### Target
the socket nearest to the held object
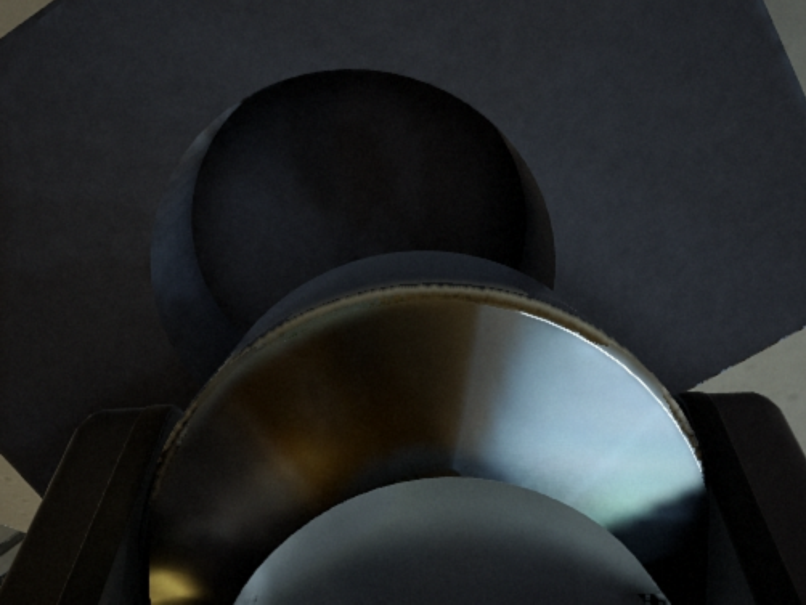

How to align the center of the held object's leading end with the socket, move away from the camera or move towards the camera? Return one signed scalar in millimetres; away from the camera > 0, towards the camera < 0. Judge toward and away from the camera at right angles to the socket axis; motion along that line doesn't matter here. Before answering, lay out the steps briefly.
Leading end at (420, 463), socket at (354, 277)
Gap along the axis ≈ 11.5 mm
Pushed straight in, it lands at (416, 400)
Its miss has a component of 123.5 px away from the camera
Scale that way ≈ 9.8 px/mm
Offset = 123.5 / 9.8 = 12.6 mm
Answer: -12.6
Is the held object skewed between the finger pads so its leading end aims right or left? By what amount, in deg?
2 degrees left
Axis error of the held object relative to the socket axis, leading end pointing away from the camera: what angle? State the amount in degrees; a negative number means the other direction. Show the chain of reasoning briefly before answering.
If it were straight, the held object would be seen about 31° from end-on
It's seen about 21° from end-on
Its tail end leans 31 - 21 = 10° towards the camera, so its leading end points away from the camera
Answer: +10
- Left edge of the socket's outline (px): (150, 277)
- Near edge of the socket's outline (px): (351, 68)
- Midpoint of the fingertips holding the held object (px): (428, 479)
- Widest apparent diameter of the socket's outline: 405 px
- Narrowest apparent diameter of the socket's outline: 382 px
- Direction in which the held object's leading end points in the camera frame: [-0.04, -0.16, 0.99]
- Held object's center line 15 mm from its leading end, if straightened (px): (430, 584)
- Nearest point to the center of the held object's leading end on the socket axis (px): (349, 323)
